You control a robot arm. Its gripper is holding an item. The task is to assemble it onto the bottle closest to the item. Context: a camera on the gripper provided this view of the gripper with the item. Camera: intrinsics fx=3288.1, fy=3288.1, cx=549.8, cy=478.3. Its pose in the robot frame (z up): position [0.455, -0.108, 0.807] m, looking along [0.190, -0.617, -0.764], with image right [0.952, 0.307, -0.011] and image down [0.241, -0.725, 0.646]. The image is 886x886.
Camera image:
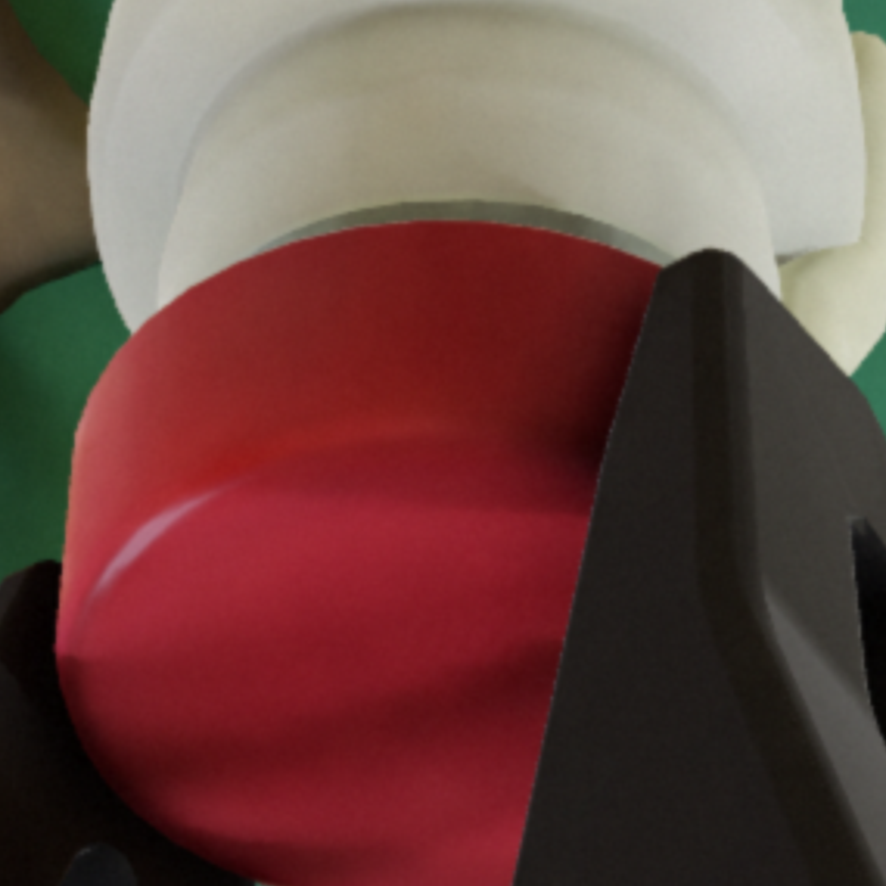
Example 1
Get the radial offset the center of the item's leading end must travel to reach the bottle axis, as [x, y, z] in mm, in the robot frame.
[1.5, -0.9, 0.0]

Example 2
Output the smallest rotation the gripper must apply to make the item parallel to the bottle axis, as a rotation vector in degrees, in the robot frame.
[-7, -3, 0]

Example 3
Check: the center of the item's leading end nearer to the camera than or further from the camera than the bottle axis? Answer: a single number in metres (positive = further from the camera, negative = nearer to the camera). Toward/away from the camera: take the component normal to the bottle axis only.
-0.0013

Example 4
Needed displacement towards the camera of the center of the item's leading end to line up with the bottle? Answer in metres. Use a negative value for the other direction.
-0.0013

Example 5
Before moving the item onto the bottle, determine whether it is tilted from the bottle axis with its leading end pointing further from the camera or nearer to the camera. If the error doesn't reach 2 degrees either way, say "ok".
Nearer

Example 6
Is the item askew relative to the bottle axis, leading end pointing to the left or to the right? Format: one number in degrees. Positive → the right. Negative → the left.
-1

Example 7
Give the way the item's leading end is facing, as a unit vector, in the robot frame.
[-0.06, 0.12, -0.99]

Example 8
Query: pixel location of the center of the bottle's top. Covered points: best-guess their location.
[476, 455]

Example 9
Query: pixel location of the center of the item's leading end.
[450, 492]

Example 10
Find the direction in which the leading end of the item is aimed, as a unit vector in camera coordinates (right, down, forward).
[-0.01, -0.74, 0.68]

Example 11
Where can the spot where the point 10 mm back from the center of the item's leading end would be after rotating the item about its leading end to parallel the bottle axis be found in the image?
[443, 626]

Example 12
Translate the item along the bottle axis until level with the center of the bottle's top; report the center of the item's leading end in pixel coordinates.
[453, 435]

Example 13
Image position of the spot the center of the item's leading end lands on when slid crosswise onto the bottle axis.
[474, 513]
